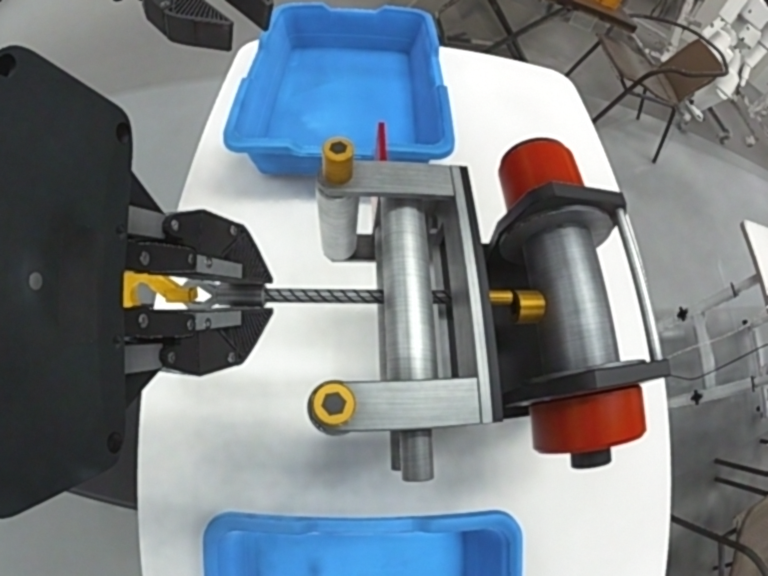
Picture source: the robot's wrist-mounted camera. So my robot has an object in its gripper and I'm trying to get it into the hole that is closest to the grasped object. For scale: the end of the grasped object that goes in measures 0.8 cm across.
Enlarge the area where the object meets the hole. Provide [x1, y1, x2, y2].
[470, 250, 570, 350]
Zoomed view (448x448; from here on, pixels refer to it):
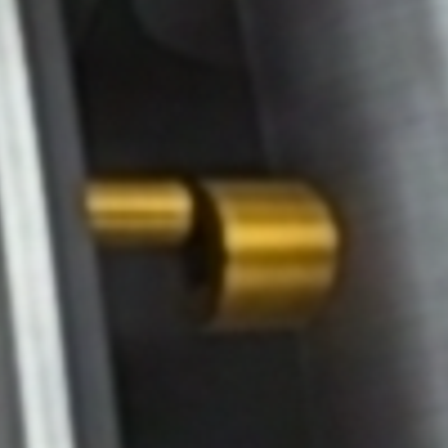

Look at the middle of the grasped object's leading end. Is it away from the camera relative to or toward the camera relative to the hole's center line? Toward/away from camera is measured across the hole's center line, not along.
Toward

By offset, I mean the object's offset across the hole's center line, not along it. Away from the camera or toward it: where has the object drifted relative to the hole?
Toward it

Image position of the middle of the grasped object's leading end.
(180, 213)

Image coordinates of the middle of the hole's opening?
(194, 256)

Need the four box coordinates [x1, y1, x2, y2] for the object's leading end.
[168, 182, 193, 243]

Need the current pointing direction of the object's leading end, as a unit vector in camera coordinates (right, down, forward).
[0.99, 0.01, 0.10]

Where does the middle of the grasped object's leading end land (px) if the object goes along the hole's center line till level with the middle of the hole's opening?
(209, 213)

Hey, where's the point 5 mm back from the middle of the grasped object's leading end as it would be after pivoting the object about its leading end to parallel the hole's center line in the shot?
(146, 213)
